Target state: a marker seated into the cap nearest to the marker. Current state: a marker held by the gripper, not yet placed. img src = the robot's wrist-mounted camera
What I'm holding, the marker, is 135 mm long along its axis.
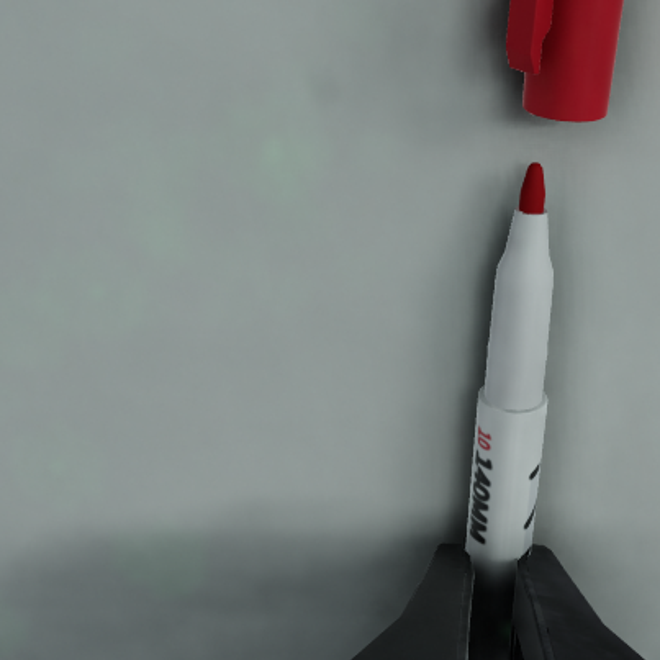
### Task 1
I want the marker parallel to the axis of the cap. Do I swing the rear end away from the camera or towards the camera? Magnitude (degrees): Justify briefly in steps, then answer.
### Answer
Leading end at [535, 162]
50 mm back along its center line: [505, 481]
If it were straight, that would be at [504, 478]
The difference has a component of 3.6 px towards the camera
At about 3.9 px/mm, that's 3.6 / 3.9 = 0.9 mm
Its rear end leans asin(0.9 / 50) = 1° that way, so its leading end points away from the camera
Answer: 1 degree away

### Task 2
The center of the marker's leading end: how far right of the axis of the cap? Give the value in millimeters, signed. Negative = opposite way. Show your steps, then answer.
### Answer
Leading end at [535, 162], cap at [564, 111]
Gap along the axis ≈ 7.6 mm
Pushed straight in, it lands at [541, 106]
Its miss has a component of 23.5 px left
Scale that way ≈ 7.8 px/mm
Offset = 23.5 / 7.8 = 3.0 mm
Answer: -3.0

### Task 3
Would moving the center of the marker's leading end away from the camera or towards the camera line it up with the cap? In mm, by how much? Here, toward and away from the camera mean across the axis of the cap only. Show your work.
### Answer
Leading end at [535, 162], cap at [564, 111]
Gap along the axis ≈ 7.6 mm
Pushed straight in, it lands at [541, 106]
Its miss has a component of 2.8 px away from the camera
Scale that way ≈ 1.88 px/mm
Offset = 2.8 / 1.88 = 1.5 mm
Answer: 1.5 mm towards

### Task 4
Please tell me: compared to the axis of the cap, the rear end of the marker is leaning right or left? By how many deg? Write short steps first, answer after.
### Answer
Leading end at [535, 162]
50 mm back along its center line: [505, 481]
If it were straight, that would be at [504, 478]
The difference has a component of 1.4 px right
At about 6.62 px/mm, that's 1.4 / 6.62 = 0.2 mm
Its rear end leans asin(0.2 / 50) = 0° that way
Answer: 0 degrees

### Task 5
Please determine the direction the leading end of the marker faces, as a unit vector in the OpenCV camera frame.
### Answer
[0.08, -0.93, -0.37]

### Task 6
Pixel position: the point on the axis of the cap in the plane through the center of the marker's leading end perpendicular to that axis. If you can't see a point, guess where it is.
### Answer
[558, 168]

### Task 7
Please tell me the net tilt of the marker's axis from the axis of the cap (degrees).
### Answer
1
